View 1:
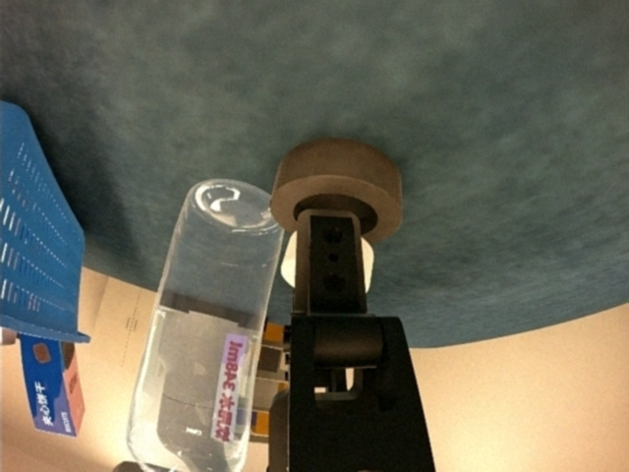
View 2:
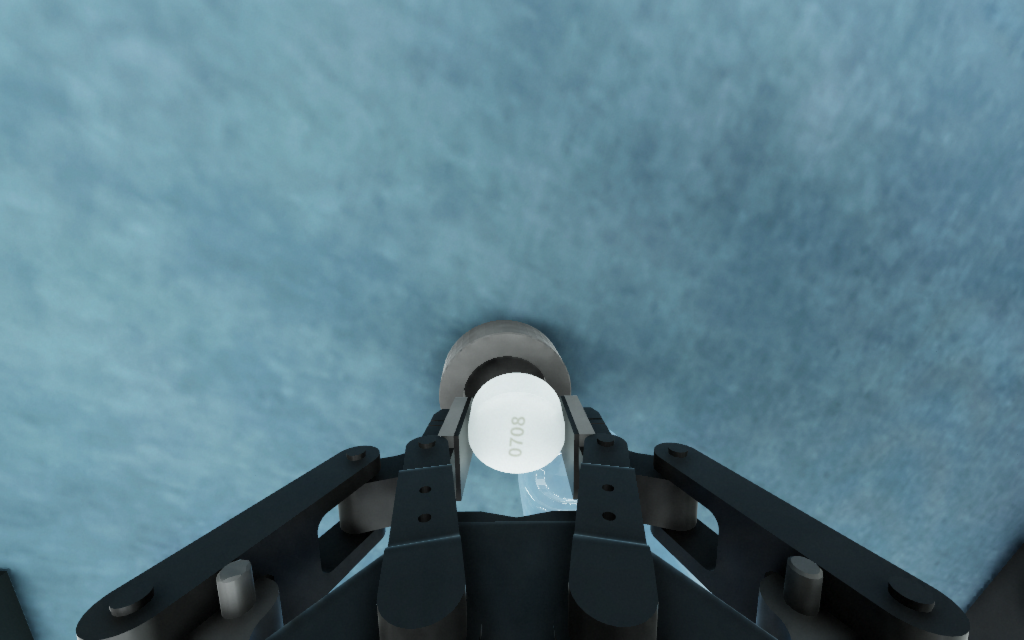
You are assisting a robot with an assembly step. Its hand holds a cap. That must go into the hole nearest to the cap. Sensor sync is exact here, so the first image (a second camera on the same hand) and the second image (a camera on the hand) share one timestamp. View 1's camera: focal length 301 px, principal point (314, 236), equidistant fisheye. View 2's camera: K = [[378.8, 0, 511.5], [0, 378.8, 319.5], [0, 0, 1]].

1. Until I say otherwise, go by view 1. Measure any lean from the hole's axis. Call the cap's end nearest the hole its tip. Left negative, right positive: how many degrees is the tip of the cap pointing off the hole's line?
6°
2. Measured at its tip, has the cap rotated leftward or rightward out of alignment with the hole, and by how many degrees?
Rightward, 6°
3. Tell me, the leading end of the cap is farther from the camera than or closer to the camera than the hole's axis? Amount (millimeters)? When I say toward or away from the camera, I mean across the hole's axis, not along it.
Farther, 3.1 mm
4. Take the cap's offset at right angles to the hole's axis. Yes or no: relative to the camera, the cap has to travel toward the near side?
Yes
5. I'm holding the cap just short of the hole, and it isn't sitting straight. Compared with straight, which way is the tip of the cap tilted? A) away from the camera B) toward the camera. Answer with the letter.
A
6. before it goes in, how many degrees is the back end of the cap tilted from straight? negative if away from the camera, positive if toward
+6°
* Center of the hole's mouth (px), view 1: (335, 218)
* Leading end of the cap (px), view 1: (331, 248)
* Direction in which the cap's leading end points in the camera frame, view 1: [0.22, -0.82, 0.53]
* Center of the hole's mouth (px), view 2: (506, 396)
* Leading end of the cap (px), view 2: (516, 410)
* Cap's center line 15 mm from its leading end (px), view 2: (516, 434)
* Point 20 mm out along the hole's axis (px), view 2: (510, 420)
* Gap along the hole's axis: 13.0 mm
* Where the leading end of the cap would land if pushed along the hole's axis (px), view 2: (513, 395)
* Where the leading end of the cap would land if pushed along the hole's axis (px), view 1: (334, 221)
